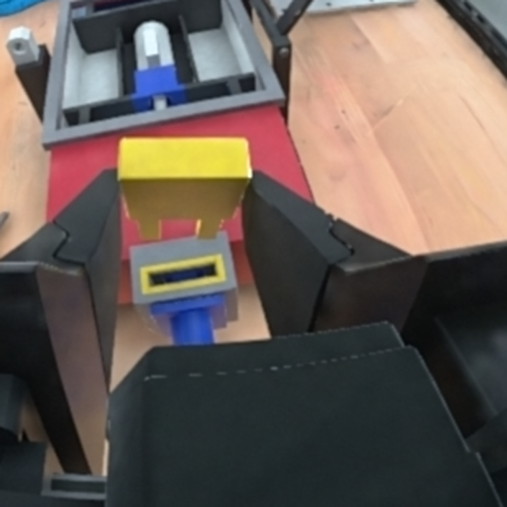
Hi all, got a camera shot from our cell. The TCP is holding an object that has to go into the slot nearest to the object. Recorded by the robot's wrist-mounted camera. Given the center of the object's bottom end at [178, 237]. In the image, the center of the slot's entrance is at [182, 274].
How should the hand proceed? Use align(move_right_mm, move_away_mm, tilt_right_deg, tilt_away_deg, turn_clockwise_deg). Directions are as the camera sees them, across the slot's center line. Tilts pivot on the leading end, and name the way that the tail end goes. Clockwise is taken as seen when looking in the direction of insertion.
align(-2.6, -1.4, -6, 13, -7)
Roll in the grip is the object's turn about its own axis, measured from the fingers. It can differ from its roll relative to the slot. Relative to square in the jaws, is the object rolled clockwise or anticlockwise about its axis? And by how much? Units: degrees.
Clockwise, 2 deg
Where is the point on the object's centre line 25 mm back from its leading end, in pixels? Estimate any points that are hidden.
[180, 213]
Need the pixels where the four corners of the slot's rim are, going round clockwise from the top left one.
[147, 272], [215, 261], [218, 275], [148, 287]
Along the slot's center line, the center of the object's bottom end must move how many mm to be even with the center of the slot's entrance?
28.0 mm
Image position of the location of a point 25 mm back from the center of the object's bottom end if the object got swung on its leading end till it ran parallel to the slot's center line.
[167, 199]
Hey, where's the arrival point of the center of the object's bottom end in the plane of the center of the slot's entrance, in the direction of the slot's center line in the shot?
[187, 269]
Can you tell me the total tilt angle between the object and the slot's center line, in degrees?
14 deg
